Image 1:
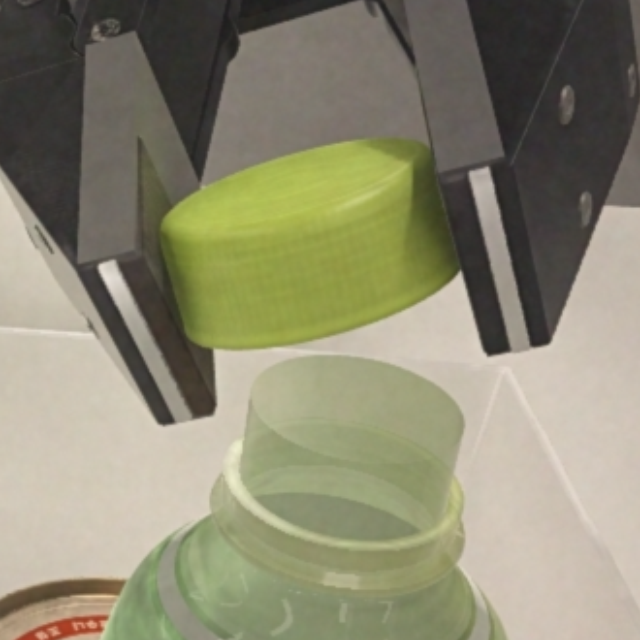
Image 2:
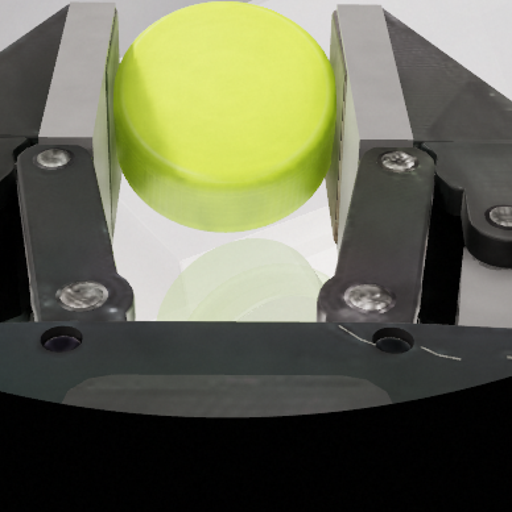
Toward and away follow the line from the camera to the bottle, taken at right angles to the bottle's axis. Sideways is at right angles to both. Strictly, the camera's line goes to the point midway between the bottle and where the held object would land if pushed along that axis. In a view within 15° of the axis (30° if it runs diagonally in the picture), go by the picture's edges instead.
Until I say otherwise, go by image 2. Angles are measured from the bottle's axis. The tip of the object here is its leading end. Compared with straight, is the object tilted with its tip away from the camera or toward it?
It's tilted with its tip away from the camera.

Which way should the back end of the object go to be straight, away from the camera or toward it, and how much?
Away from the camera, 18 degrees.

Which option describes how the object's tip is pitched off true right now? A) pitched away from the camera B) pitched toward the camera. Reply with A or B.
A

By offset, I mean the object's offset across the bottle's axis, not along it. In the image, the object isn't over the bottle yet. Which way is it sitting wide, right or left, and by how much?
Right, 13 mm

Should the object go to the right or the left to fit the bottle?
It should go to the left.

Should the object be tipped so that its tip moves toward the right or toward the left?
Its tip should move toward the right.

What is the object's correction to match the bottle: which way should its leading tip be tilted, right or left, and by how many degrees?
Right, 16 degrees

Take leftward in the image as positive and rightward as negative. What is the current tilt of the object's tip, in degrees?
16°

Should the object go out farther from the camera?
No

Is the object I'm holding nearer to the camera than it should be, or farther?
It's farther than it should be.
